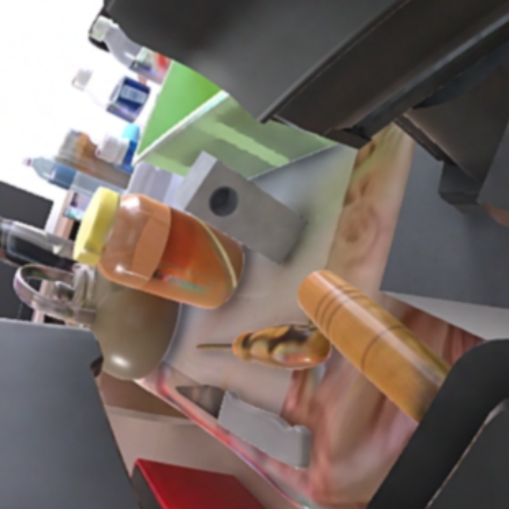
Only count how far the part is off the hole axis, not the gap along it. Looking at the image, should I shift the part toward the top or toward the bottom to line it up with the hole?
Shift it toward the bottom of the image.
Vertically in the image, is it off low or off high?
High
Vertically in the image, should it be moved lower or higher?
Lower
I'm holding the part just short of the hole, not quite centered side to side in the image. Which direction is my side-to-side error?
Leftward.
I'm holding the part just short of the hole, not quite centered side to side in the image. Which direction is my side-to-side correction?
Rightward.
